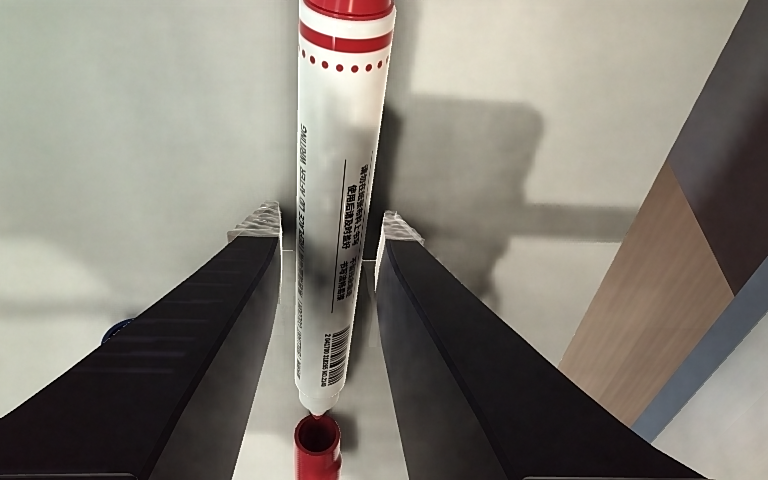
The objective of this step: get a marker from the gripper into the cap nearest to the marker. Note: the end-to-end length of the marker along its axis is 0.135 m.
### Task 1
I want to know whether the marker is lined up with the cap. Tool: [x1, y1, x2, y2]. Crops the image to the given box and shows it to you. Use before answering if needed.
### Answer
[250, 360, 360, 470]
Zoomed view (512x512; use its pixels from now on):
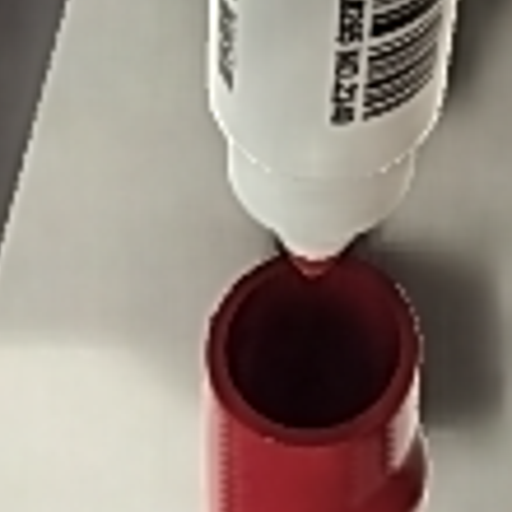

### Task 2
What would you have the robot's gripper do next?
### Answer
Shift the marker 2.2 mm toward the viewer. Then guide it straight in.
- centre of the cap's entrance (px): [313, 345]
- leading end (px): [313, 267]
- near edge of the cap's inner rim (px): [309, 429]
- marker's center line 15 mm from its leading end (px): [321, 152]
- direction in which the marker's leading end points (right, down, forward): [-0.12, 0.72, 0.68]
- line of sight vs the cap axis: 27°

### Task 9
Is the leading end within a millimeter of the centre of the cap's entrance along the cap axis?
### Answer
no
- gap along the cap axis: 6.6 mm
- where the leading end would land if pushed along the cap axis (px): [310, 315]
